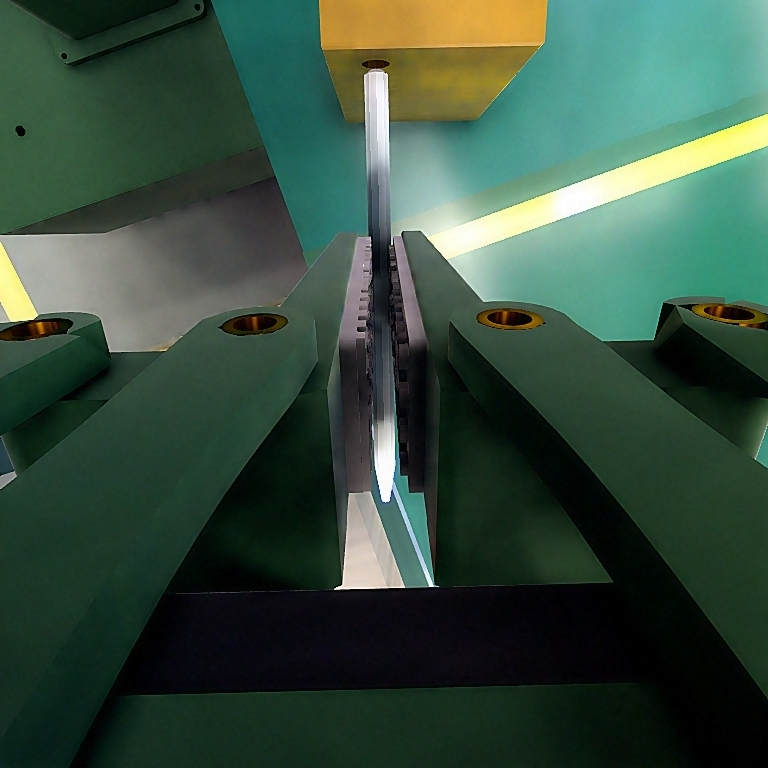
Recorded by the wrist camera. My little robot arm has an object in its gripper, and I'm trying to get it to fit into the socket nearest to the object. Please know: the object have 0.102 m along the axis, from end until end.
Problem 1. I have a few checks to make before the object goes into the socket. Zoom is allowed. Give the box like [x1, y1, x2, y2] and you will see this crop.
[290, 20, 480, 210]
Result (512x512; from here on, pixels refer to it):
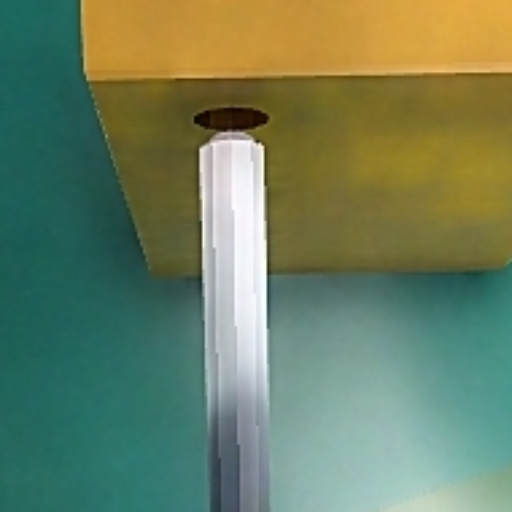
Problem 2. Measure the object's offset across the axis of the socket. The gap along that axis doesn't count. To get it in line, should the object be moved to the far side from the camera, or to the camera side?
To the far side from the camera, 4.2 mm.
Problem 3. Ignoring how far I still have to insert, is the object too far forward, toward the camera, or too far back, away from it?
It's too far forward.
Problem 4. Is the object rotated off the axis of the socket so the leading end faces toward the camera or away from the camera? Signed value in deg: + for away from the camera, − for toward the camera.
5.4
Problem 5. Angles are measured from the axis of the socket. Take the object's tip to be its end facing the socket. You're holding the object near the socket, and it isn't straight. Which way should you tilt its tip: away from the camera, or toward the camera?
toward
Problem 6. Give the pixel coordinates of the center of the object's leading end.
(231, 138)
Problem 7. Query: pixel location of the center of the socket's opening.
(231, 119)
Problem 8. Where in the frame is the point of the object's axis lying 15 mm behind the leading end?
(236, 333)
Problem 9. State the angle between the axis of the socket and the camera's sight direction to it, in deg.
74.8 degrees
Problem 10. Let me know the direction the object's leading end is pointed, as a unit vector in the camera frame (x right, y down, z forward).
[-0.02, -0.98, -0.20]
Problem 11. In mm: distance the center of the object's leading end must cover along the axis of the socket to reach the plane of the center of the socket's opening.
2.6 mm
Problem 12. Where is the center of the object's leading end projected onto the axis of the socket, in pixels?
(232, 153)
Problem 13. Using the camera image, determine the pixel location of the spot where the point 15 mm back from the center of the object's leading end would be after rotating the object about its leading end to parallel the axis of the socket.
(235, 337)
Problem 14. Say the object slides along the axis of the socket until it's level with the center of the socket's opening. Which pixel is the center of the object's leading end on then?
(230, 103)
